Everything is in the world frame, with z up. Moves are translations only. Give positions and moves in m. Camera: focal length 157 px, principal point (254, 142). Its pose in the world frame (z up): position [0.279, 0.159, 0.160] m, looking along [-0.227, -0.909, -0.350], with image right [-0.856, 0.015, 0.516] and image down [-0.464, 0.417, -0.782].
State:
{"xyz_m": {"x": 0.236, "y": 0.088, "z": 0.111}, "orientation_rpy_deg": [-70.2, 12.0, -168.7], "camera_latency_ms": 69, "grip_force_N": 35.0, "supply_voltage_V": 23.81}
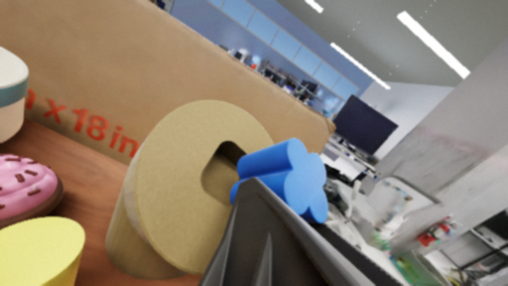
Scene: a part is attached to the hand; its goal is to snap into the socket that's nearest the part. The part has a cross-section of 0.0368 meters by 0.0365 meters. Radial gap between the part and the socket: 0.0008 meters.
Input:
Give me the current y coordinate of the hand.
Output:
0.088 m
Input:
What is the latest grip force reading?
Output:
35.0 N
